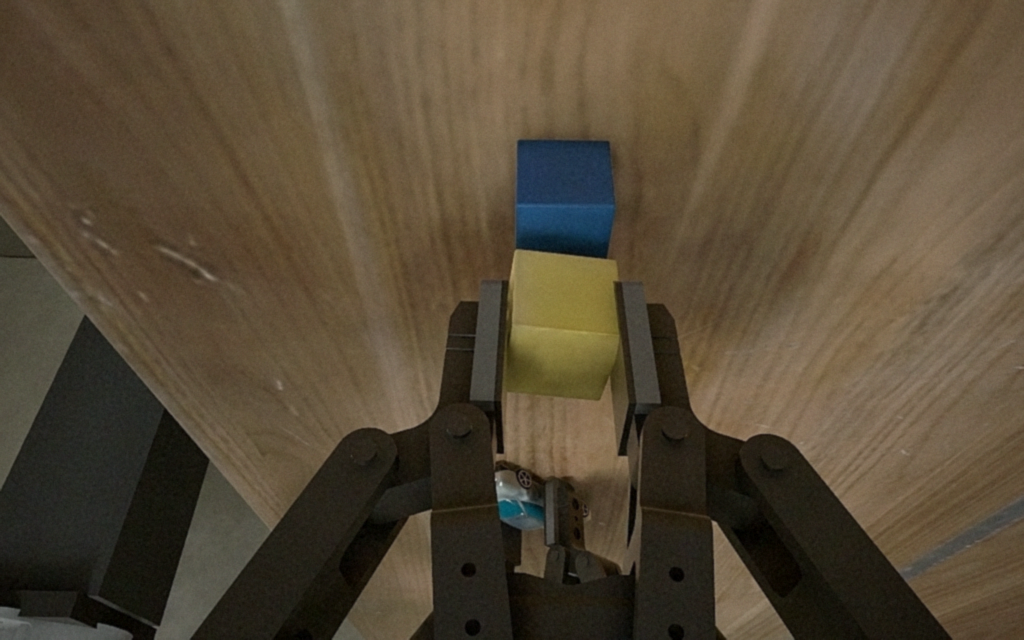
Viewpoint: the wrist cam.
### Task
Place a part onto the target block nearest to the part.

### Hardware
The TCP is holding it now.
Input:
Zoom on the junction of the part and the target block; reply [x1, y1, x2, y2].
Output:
[420, 110, 720, 410]
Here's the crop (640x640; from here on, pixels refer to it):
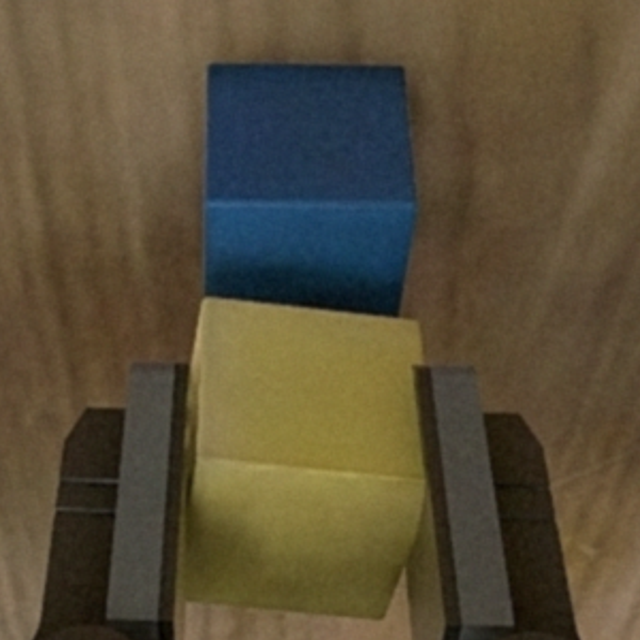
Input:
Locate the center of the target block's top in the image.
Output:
(304, 276)
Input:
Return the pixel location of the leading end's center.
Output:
(293, 381)
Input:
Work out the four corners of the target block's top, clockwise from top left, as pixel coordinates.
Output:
(202, 201), (420, 205), (395, 343), (201, 340)
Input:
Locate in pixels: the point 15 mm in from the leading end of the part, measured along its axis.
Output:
(294, 474)
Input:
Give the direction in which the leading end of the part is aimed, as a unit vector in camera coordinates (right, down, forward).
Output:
[0.03, -0.75, 0.66]
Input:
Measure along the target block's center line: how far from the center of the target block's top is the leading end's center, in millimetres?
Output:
11.2 mm
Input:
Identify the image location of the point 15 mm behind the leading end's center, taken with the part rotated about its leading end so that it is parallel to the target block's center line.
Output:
(295, 482)
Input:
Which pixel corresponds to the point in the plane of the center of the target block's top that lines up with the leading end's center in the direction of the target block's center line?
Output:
(291, 313)
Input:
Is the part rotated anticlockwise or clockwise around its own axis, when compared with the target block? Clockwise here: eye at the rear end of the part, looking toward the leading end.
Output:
clockwise
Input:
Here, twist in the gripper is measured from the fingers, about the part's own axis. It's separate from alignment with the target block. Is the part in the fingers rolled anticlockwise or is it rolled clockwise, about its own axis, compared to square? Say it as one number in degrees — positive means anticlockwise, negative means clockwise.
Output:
-8
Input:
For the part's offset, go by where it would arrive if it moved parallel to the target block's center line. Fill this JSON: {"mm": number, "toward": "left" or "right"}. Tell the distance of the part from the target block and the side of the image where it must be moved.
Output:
{"mm": 1.8, "toward": "right"}
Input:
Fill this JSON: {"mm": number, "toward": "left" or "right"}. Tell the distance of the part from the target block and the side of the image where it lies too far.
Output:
{"mm": 1.8, "toward": "left"}
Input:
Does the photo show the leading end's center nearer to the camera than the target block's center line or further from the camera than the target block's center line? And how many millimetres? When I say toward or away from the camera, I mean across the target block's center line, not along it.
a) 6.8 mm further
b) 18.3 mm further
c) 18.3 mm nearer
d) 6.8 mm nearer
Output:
a
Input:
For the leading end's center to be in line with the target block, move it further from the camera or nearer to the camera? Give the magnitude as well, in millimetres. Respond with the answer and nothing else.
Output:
6.8 mm nearer
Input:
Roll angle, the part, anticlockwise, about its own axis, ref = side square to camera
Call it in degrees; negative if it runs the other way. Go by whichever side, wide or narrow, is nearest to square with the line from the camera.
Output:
-11
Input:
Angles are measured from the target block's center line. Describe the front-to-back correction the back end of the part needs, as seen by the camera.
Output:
Leaning away from the camera
